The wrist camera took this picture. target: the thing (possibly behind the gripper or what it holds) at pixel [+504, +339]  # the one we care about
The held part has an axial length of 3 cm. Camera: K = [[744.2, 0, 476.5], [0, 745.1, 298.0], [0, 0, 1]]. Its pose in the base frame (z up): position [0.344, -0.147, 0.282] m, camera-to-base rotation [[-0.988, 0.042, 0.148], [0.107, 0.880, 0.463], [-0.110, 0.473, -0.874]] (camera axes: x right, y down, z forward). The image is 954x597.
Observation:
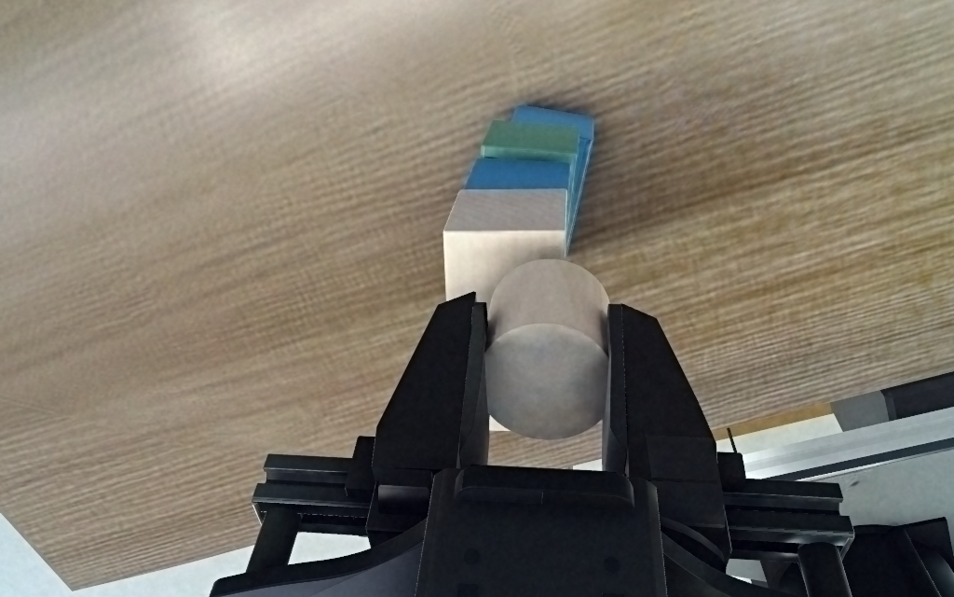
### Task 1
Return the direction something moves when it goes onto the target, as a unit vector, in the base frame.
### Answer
[0.00, 0.00, -1.00]
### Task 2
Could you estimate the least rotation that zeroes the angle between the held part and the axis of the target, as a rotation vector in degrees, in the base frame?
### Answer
[0, 0, 0]
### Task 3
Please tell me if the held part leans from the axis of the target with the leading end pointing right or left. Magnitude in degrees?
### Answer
0 deg
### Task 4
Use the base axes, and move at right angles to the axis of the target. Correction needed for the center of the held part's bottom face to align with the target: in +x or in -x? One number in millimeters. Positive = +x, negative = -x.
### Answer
12.5
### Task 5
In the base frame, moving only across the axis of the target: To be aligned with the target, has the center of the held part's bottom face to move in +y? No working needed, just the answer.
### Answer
yes
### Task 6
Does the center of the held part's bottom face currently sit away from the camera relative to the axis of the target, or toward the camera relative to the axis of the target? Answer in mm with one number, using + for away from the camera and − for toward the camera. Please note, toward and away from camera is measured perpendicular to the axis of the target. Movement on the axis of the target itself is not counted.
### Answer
-13.0
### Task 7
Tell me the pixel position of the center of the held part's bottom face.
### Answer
(549, 312)
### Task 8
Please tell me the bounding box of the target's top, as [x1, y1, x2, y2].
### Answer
[441, 228, 566, 435]
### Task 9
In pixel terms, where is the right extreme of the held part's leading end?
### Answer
(610, 319)
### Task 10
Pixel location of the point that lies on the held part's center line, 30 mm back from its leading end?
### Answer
(545, 385)
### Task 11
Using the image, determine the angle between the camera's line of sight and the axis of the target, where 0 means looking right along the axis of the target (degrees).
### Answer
32 deg
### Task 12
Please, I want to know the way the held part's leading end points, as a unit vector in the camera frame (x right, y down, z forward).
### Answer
[0.12, -0.47, 0.87]
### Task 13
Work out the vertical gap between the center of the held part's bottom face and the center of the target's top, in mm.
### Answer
6.9 mm
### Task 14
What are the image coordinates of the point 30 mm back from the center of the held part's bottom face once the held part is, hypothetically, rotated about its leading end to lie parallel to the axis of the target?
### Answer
(546, 385)
